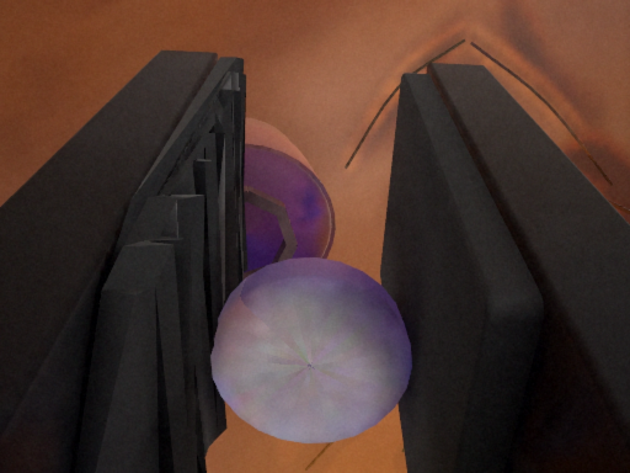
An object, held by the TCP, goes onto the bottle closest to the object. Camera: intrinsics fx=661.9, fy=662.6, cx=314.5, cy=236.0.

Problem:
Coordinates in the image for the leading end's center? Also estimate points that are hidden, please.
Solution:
(311,333)
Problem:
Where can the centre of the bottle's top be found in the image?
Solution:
(244,243)
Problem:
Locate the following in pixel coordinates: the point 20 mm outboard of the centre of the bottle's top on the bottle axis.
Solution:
(246,297)
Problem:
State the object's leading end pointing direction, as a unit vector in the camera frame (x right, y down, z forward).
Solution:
[0.00, -0.23, 0.97]
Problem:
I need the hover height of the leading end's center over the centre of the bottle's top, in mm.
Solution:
23.2
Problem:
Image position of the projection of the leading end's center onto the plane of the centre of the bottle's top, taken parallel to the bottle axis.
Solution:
(293,262)
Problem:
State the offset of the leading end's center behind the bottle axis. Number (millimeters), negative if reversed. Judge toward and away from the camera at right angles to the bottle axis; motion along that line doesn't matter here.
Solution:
3.5
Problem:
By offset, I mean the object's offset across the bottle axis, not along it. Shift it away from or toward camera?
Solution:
Toward
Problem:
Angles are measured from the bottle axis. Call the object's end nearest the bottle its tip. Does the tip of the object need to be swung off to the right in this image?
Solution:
No.
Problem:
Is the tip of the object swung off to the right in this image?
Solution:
Yes.
